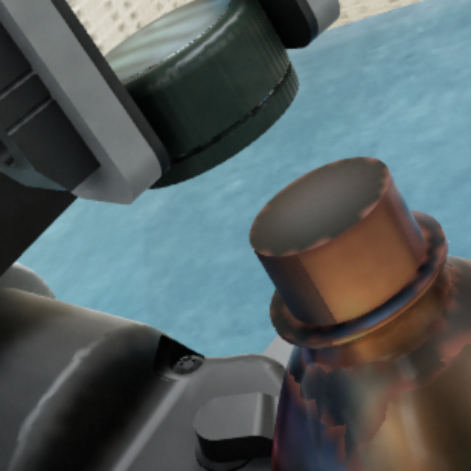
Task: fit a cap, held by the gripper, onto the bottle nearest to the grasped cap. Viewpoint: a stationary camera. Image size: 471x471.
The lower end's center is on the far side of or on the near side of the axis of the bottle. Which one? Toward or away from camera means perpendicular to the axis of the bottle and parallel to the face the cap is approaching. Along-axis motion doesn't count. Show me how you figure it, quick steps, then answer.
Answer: Lower end at (214, 127), bottle at (318, 203)
Gap along the axis ≈ 23.5 mm
Pushed straight on, it lands at (287, 253)
Its miss has a component of 26.4 px to the near side
Scale that way ≈ 2.92 px/mm
Offset = 26.4 / 2.92 = 9.0 mm
Answer: near side

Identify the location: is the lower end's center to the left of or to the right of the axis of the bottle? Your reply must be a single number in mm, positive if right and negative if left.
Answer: -8.0

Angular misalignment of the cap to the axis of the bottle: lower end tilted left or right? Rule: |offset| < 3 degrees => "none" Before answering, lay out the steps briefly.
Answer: Lower end at (214, 127)
10 mm back along its center line: (179, 71)
If it were straight, that would be at (182, 71)
The difference has a component of 2.5 px left
At about 7.1 px/mm, that's 2.5 / 7.1 = 0.4 mm
Its top leans asin(0.4 / 10) = 2° that way, so its lower end points right
Answer: none
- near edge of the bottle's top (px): (338, 235)
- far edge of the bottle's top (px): (301, 176)
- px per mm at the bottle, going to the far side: 2.8
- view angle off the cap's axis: 71 degrees
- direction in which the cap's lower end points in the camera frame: [0.46, 0.83, 0.30]
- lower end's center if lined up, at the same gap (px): (251, 83)
